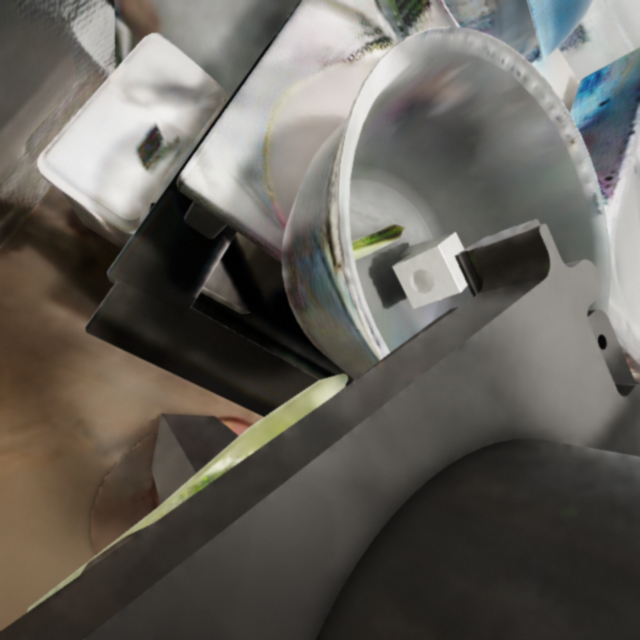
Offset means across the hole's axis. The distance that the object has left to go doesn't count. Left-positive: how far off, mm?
-6.1 mm
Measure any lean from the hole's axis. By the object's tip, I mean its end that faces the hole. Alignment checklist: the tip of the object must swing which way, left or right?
left
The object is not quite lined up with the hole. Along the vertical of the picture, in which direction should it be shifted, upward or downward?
Upward
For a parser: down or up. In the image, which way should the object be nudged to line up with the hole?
up
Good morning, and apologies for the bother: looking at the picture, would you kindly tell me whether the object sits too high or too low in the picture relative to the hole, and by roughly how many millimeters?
Too low, by 8.8 mm
